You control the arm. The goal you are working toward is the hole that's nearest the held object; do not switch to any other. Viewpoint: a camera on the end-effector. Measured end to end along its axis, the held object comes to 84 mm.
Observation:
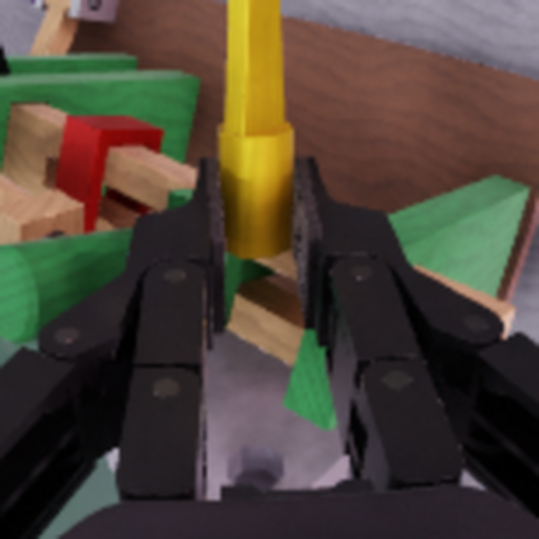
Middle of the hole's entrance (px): (255, 467)
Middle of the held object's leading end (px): (255, 244)
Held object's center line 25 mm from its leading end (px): (255, 140)
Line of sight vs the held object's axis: 65°
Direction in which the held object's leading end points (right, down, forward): [0.02, 0.95, 0.32]
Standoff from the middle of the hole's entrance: 81.2 mm
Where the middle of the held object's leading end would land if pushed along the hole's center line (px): (255, 459)

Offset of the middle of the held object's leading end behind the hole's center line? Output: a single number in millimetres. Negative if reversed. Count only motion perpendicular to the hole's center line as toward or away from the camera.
+3.3

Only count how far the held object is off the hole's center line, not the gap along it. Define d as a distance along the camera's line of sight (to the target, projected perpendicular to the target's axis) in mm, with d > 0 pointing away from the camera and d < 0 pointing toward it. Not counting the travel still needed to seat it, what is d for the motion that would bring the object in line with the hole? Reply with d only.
-3.3

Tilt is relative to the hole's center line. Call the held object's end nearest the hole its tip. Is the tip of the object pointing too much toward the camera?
Yes

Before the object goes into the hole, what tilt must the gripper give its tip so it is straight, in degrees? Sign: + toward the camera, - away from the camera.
-11°
